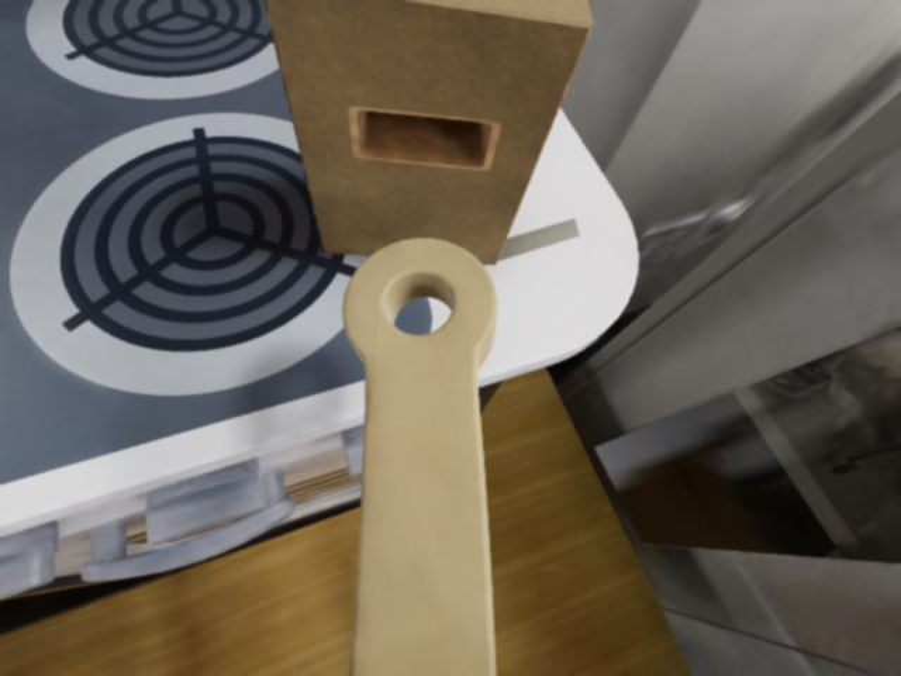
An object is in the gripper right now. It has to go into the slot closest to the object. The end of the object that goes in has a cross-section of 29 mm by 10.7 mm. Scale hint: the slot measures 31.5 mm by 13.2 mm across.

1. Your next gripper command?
Twist the object 10.5° clockwise, as seen from its tail end. Then slide it straight in.
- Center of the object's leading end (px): (420, 251)
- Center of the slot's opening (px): (424, 140)
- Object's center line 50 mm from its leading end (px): (422, 510)
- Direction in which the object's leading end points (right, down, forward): [-0.04, -0.91, 0.41]
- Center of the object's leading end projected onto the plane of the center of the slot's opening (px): (423, 140)
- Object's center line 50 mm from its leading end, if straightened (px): (413, 510)
